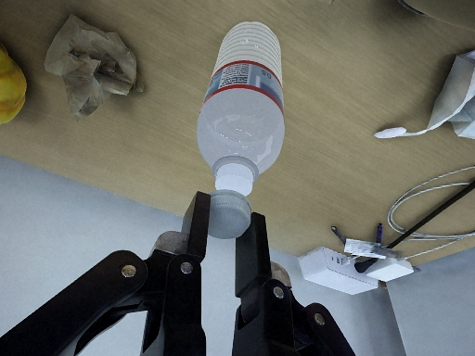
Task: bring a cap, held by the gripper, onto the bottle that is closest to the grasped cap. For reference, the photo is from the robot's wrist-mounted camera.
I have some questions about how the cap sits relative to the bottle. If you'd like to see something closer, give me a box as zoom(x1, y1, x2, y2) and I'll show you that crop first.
zoom(180, 170, 280, 270)
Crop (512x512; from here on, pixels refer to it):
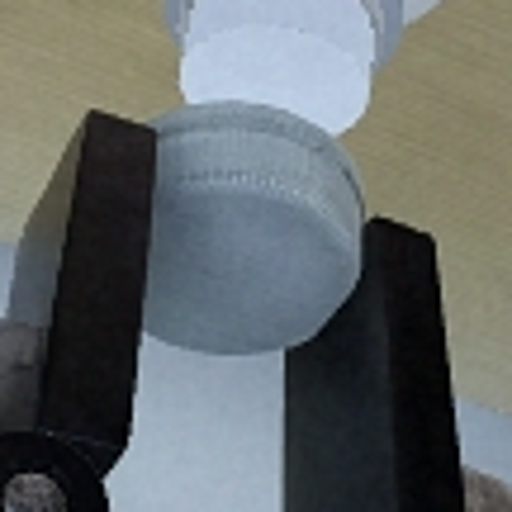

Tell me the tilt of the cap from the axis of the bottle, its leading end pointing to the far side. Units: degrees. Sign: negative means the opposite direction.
10

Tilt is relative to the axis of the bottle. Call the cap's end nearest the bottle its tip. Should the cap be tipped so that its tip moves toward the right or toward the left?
Its tip should move toward the right.

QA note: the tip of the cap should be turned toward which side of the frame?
Right

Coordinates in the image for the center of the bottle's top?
[273, 89]

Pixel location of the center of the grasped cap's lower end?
[233, 196]

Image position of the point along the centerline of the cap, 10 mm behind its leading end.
[228, 267]

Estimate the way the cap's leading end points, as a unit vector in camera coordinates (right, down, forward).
[0.01, -0.63, 0.77]

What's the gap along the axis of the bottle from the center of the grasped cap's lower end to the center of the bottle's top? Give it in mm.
16 mm

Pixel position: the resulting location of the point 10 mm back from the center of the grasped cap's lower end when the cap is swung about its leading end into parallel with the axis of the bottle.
[221, 277]

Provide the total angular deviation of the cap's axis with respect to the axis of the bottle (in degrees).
11 deg
